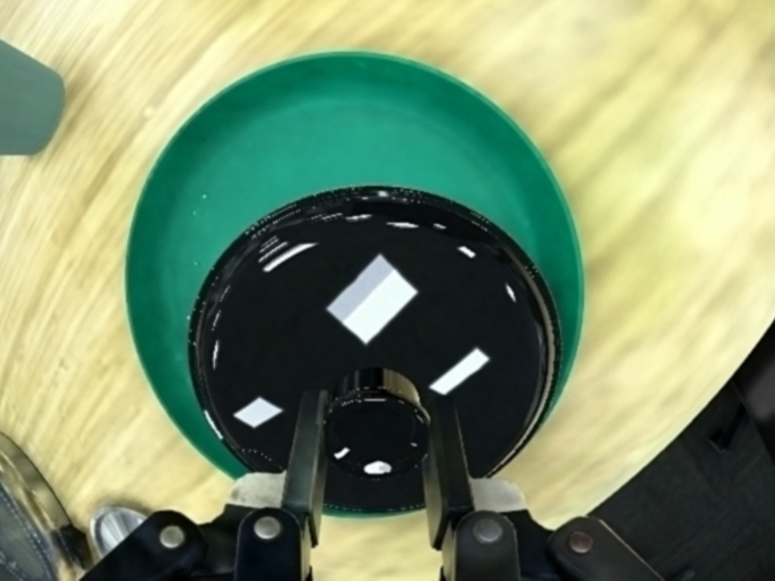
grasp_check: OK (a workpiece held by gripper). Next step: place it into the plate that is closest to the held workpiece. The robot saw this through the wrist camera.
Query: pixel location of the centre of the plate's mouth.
[322, 302]
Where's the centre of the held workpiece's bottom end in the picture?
[374, 384]
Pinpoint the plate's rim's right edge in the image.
[579, 305]
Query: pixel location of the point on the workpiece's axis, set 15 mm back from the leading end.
[374, 412]
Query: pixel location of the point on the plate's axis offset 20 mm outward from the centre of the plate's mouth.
[304, 312]
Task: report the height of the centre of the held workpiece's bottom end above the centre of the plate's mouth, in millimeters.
17.4
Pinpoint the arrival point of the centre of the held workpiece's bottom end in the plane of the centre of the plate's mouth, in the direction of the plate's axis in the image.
[382, 367]
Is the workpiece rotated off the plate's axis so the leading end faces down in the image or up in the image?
up
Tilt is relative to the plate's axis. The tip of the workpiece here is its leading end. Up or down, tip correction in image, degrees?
Down 12°
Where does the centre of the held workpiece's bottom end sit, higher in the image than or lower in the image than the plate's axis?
lower
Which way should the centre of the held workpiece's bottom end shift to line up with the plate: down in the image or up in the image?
up
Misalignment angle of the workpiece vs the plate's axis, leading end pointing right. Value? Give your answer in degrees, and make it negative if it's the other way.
-8
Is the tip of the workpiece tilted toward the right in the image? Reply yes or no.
no
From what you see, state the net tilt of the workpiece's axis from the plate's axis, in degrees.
15
